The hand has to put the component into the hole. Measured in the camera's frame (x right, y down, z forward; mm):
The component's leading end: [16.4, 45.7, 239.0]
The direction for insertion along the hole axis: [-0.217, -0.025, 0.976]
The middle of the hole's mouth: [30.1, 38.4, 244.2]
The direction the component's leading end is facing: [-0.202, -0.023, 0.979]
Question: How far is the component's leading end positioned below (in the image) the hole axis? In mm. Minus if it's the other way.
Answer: 7.2
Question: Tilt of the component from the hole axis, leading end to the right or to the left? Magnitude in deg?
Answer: right, 1°
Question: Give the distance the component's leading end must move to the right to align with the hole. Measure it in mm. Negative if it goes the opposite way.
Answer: 14.6
